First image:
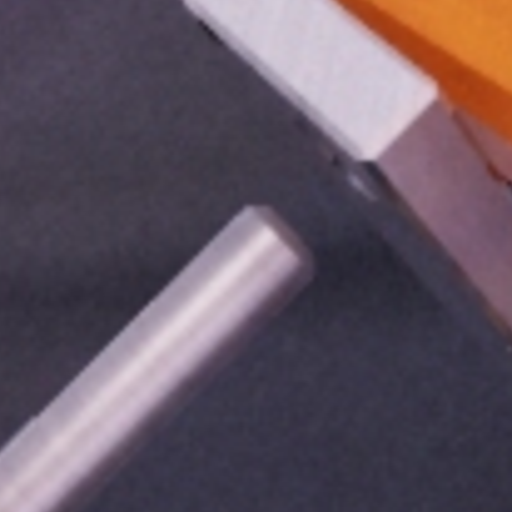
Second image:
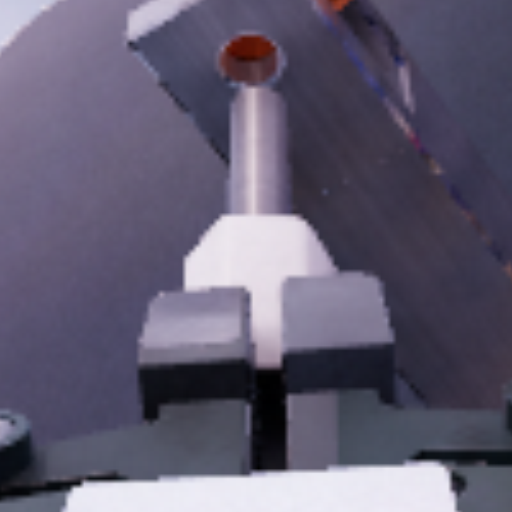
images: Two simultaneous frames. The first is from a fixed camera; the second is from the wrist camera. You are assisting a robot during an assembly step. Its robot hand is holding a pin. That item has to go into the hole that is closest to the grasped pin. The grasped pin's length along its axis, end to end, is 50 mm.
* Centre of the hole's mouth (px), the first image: (336, 158)
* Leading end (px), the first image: (291, 230)
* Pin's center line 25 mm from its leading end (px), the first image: (16, 505)
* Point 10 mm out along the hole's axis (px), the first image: (222, 272)
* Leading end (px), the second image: (258, 105)
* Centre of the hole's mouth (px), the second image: (250, 61)
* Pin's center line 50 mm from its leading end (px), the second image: (260, 426)
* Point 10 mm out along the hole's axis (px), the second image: (250, 110)
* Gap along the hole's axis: 5 mm
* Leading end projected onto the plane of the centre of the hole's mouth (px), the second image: (258, 80)
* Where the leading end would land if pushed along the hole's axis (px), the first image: (348, 173)
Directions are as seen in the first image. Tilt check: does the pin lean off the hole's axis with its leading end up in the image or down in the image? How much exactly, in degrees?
0°
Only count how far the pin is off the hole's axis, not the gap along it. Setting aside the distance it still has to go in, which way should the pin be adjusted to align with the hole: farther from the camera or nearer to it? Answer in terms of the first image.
Nearer
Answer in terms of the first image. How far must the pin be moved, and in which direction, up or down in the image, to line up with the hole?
1 mm up
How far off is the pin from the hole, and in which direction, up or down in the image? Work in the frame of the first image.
1 mm down
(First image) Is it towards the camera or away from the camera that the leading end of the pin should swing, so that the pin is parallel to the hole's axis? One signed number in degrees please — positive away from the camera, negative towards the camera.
0
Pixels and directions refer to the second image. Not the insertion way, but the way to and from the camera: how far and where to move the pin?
3 mm closer to the camera
